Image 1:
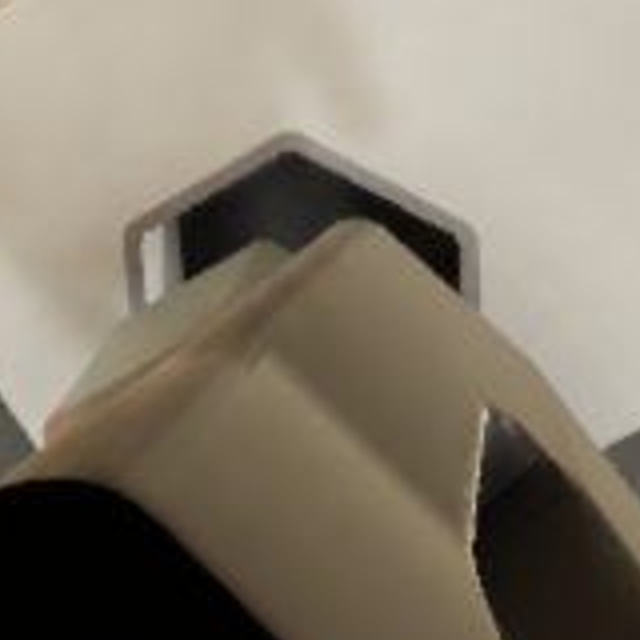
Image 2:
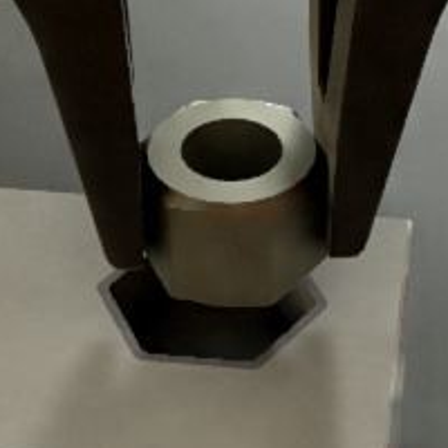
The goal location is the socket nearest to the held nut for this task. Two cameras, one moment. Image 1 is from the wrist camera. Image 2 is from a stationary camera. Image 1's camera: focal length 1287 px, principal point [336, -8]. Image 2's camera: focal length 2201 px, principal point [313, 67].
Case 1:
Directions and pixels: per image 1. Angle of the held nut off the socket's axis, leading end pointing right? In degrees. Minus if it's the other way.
1

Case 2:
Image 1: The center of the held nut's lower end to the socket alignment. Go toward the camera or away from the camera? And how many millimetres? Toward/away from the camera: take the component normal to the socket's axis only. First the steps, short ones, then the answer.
Image 1: leading end at [276, 401], socket at [302, 325]
Image 2: leading end at [233, 252], socket at [211, 295]
Let g be the gap along the axis, d the offset away from image 1's camera, and s the offset to the right in image 1
s ≈ 0.1 mm
In image 1 it looks 4.4 mm out along the axis: 0.46 g + 0.89 d = 4.4
In image 2 it looks 4.4 mm out along the axis: 0.77 g + 0.32 d + 0.56 s = 4.4
Solving: g = 4.6 mm, d = 2.6 mm
Final answer: Toward, 2.6 mm

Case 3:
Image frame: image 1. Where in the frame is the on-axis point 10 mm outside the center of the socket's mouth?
[272, 411]

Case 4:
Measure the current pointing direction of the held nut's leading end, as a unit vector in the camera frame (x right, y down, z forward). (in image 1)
[0.15, -0.17, 0.98]

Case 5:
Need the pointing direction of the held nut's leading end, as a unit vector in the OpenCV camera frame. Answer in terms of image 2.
[-0.01, 0.81, 0.58]

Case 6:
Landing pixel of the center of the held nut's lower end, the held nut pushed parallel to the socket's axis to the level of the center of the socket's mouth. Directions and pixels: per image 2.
[233, 286]

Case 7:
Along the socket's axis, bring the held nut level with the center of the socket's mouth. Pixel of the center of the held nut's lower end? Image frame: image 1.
[290, 363]
